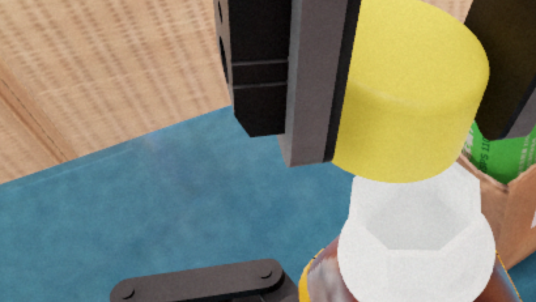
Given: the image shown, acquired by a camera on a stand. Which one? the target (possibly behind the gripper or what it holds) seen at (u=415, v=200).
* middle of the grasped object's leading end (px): (384, 120)
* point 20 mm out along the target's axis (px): (413, 125)
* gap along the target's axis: 0.0064 m
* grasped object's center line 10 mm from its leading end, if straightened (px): (381, 80)
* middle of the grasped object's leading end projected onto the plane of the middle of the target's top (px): (386, 143)
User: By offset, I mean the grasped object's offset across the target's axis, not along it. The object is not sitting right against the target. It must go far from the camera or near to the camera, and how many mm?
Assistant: Near to the camera, by 14.1 mm.
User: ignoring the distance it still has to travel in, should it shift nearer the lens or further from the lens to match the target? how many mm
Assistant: nearer the lens, 14.1 mm
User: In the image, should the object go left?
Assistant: No
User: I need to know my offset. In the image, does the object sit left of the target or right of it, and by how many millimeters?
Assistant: Left of it, 4.8 mm
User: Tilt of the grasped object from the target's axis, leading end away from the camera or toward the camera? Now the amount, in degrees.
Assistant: 3° toward
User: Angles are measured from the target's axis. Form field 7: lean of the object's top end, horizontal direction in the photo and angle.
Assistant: Right, 14°
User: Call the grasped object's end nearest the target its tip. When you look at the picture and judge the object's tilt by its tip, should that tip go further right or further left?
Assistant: The tip should go further right.
